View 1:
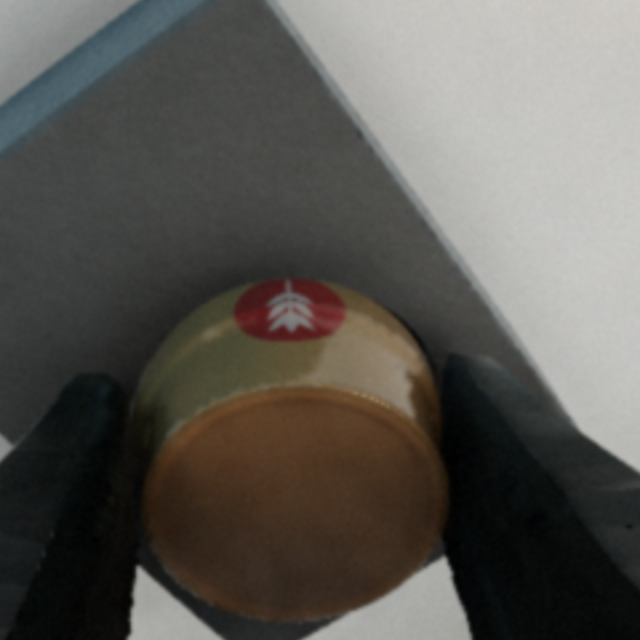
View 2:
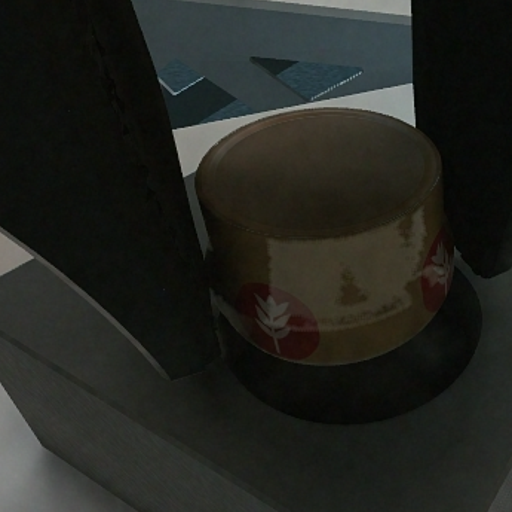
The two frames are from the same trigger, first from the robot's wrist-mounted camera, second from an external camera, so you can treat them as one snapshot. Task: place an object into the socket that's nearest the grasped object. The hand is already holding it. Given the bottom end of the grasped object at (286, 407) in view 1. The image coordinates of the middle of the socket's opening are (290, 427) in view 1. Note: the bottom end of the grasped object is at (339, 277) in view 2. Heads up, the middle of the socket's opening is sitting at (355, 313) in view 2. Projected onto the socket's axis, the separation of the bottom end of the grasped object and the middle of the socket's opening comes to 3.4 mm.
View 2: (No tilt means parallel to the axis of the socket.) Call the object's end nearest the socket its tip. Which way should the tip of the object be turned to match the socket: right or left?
Left
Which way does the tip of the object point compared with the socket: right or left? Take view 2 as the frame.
Right
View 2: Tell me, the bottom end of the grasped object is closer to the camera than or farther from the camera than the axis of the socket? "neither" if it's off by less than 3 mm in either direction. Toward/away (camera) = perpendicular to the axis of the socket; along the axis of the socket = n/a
farther
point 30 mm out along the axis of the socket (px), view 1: (322, 583)
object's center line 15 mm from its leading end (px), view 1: (293, 479)
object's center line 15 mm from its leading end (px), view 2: (328, 201)
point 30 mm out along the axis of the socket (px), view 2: (348, 146)
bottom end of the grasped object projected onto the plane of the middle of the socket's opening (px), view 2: (340, 292)
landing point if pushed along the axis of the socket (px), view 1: (283, 393)
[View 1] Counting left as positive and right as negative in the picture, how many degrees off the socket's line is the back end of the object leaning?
3°
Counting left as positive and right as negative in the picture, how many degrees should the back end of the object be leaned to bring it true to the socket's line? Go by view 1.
-3°
